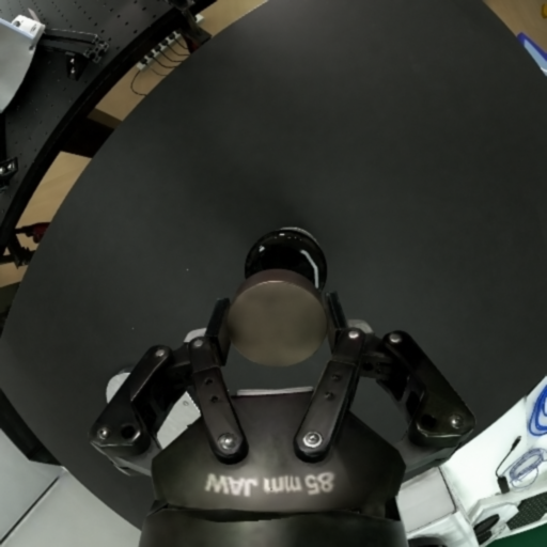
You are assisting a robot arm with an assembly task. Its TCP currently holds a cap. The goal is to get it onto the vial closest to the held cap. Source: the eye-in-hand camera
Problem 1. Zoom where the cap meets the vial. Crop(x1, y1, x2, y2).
crop(180, 190, 380, 390)
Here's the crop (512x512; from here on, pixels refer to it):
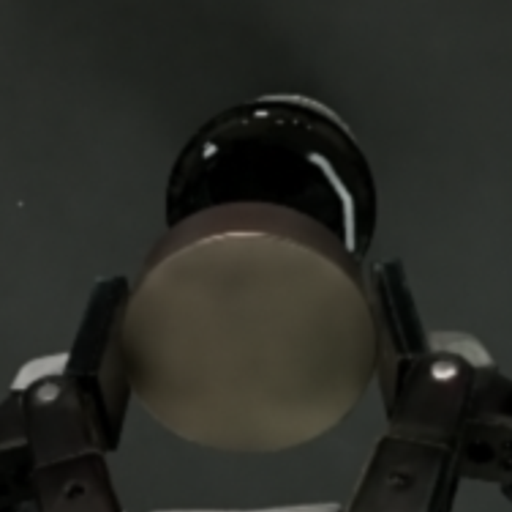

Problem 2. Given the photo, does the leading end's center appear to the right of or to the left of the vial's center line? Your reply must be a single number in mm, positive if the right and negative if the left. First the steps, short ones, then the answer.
Leading end at (249,312), vial at (262,228)
Gap along the axis ≈ 25.2 mm
Pushed straight on, it lands at (259,281)
Its miss has a component of 3.4 px to the left
Scale that way ≈ 3.81 px/mm
Offset = 3.4 / 3.81 = 0.9 mm
So: -0.9

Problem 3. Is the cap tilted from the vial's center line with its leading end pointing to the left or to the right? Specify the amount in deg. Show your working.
Leading end at (249,312)
10 mm back along its center line: (248,334)
If it were straight, that would be at (245,326)
The difference has a component of 3.5 px to the right
At about 4.59 px/mm, that's 3.5 / 4.59 = 0.8 mm
Its rear end leans asin(0.8 / 10) = 5° that way, so its leading end points to the left
So: left, 5°

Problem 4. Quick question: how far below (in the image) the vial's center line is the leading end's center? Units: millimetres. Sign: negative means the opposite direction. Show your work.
Leading end at (249,312), vial at (262,228)
Gap along the axis ≈ 25.2 mm
Pushed straight on, it lands at (259,281)
Its miss has a component of 53.4 px toward the bottom of the picture
Scale that way ≈ 3.73 px/mm
Offset = 53.4 / 3.73 = 14.3 mm
So: 14.3

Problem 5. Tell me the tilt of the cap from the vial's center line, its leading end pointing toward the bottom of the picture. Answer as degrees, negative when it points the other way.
-11

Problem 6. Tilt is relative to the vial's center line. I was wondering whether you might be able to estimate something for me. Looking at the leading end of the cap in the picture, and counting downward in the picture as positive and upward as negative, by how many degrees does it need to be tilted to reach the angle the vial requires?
+11°

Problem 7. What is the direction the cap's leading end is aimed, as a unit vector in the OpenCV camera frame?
[0.03, -0.37, 0.93]

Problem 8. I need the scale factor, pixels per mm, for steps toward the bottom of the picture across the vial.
3.8

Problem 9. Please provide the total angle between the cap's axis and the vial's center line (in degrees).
12°
